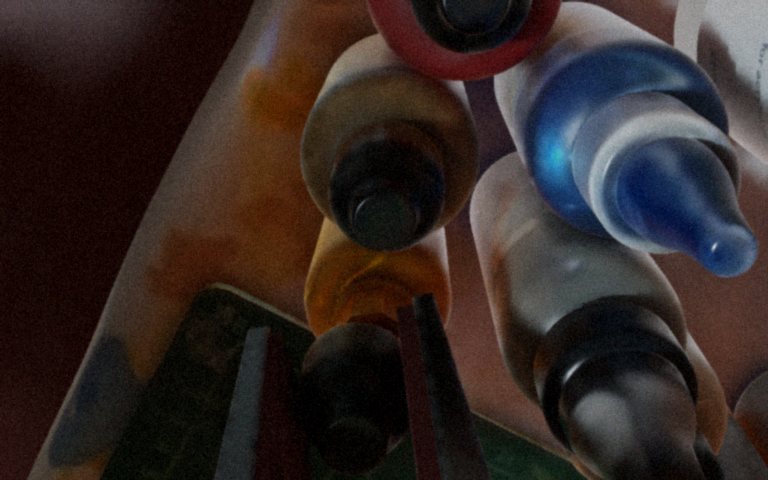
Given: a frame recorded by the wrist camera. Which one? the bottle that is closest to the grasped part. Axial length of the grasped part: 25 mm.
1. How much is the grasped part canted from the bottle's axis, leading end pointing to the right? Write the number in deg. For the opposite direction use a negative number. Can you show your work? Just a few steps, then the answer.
Leading end at (357, 372)
20 mm back along its center line: (355, 430)
If it were straight, that would be at (350, 435)
The difference has a component of 5.0 px to the right
At about 6.52 px/mm, that's 5.0 / 6.52 = 0.8 mm
Its tail end leans asin(0.8 / 20) = 2° that way, so its leading end points to the left
So: -2
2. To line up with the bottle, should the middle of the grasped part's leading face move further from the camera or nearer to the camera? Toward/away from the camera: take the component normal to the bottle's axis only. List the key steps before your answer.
Leading end at (357, 372), bottle at (373, 348)
Gap along the axis ≈ 11.4 mm
Pushed straight on, it lands at (361, 343)
Its miss has a component of 3.6 px nearer to the camera
Scale that way ≈ 4.82 px/mm
Offset = 3.6 / 4.82 = 0.7 mm
So: Further
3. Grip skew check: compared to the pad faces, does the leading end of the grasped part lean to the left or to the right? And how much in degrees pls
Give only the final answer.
Right, 1°
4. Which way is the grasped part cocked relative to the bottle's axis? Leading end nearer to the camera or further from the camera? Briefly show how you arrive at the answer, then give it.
If it were straight, the grasped part would be seen about 29° from end-on
It's seen about 26° from end-on
Its tail end leans 29 - 26 = 3° nearer to the camera, so its leading end points further from the camera
So: Further
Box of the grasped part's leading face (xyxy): [302, 321, 413, 422]
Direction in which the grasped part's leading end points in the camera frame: [-0.01, -0.31, 0.95]
